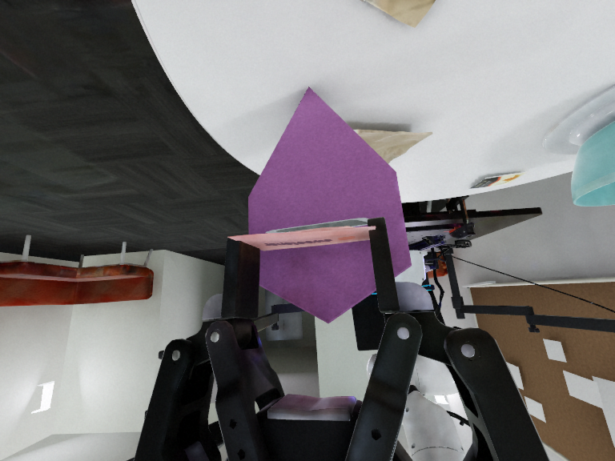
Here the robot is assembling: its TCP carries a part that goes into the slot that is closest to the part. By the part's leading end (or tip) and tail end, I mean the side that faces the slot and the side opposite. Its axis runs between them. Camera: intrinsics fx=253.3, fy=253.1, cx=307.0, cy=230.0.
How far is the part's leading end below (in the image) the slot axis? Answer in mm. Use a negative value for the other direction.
17.9
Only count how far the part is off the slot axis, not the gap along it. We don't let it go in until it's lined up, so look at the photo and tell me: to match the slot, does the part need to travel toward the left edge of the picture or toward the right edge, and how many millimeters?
Toward the left edge, 3.9 mm
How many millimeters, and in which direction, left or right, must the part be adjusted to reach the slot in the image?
3.9 mm, left
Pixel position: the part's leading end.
[315, 245]
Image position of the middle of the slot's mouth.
[320, 227]
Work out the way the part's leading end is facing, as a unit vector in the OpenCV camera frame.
[0.27, 0.23, 0.94]
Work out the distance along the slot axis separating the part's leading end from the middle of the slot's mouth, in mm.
32.0
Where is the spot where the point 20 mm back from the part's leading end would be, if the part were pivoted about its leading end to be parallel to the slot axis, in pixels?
[305, 238]
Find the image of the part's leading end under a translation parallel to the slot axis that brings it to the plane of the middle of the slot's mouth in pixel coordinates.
[326, 253]
